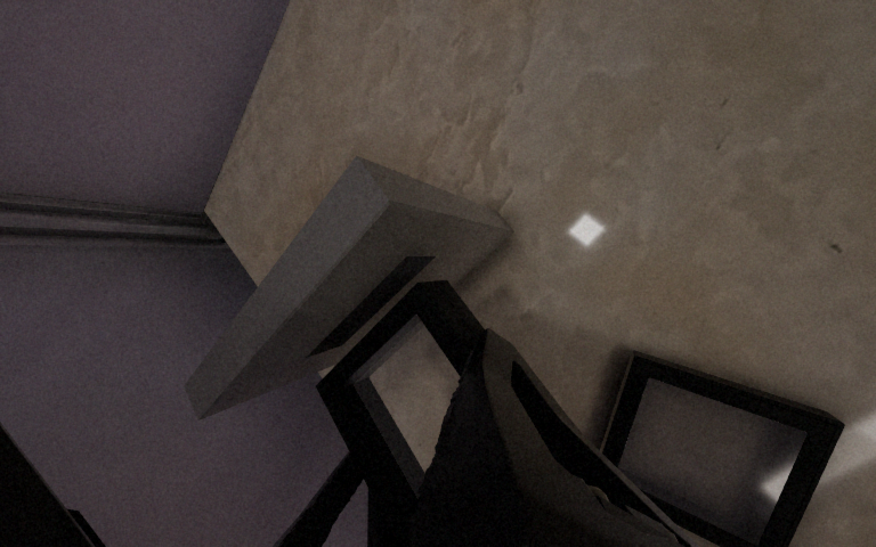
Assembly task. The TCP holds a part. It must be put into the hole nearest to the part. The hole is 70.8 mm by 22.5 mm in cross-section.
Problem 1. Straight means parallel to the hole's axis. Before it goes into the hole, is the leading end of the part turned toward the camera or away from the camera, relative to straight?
away
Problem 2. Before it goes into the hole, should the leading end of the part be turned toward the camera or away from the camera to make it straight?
toward
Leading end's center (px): (378, 334)
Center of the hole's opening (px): (368, 308)
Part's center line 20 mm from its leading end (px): (404, 375)
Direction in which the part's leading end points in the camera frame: [-0.57, -0.76, 0.31]
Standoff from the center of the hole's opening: 12 mm
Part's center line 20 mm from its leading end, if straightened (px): (404, 376)
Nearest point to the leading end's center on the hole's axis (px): (383, 332)
